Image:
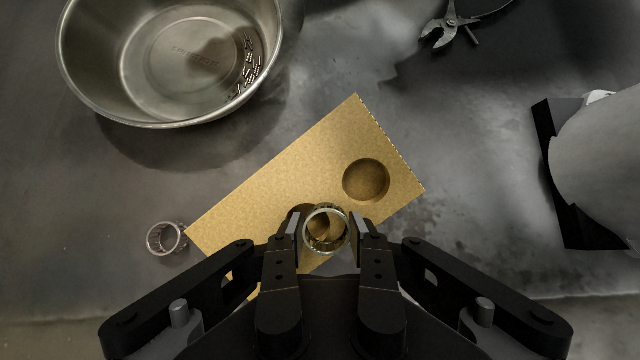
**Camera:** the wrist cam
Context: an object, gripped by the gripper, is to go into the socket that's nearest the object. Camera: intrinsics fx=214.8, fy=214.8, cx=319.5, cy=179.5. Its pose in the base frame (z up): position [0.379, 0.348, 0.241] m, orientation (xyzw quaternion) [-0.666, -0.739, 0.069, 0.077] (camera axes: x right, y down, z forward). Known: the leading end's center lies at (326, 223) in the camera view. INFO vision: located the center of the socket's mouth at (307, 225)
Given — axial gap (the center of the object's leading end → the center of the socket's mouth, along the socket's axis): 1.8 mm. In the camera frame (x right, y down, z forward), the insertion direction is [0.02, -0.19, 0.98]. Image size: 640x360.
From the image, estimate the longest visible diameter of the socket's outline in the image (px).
46
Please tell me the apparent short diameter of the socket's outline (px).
43
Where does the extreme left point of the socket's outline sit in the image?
(284, 223)
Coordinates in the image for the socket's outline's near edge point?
(308, 203)
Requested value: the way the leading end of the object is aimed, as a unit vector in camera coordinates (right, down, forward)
[0.02, -0.14, 0.99]
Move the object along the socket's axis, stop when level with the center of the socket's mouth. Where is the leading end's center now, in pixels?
(326, 222)
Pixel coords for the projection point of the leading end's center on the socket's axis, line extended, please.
(306, 226)
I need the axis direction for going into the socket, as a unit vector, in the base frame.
[-0.39, 0.00, -0.92]
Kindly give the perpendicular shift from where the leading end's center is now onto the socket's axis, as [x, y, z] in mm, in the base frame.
[3.2, -14.2, -1.4]
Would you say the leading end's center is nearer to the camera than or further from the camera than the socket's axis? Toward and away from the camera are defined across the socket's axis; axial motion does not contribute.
Nearer
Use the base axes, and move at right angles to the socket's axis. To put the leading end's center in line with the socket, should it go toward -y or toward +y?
-y
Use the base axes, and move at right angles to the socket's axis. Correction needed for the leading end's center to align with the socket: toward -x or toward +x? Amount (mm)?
3 mm +x
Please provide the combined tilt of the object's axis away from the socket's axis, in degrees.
3
